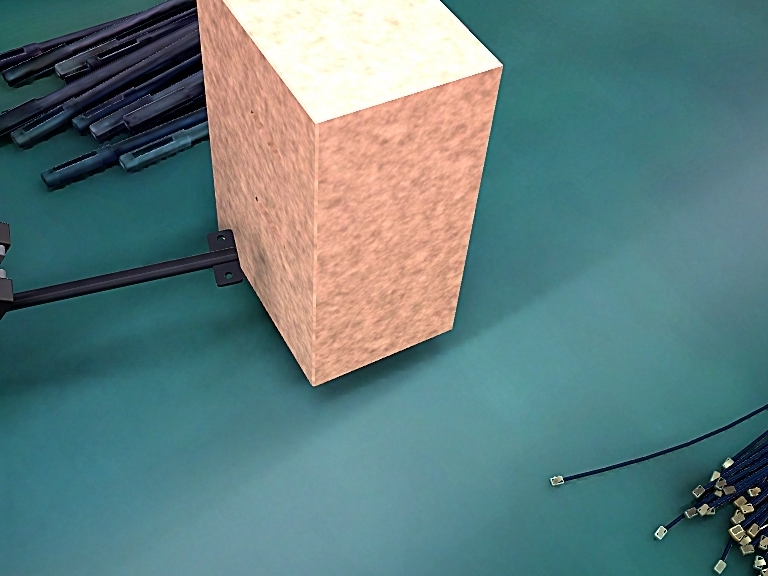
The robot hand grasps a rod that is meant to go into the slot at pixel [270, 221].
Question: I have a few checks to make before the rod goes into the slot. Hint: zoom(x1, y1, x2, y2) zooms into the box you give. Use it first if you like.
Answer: zoom(0, 70, 360, 430)
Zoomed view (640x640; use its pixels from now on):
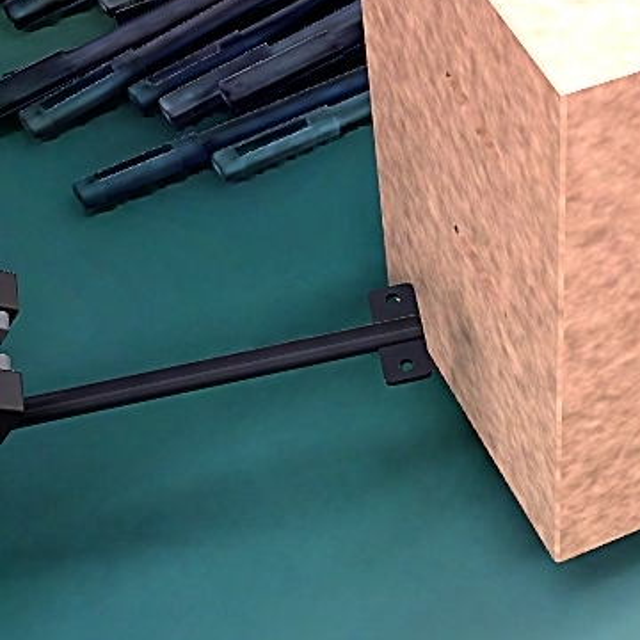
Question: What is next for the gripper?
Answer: Swing the rod's rear end 7° toward the bottom of the picture and 14° nearer to the camera, pivoting on its leading end. Move the rod 5.5 mm toward the top of the picture and 9.3 mm nearer to the camera. Then guide it straight in.
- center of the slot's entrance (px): (480, 269)
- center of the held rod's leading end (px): (422, 327)
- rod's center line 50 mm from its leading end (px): (97, 396)
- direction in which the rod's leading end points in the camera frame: [0.97, -0.22, 0.13]
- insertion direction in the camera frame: [0.87, -0.34, 0.36]
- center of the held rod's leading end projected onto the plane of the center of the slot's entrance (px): (477, 308)
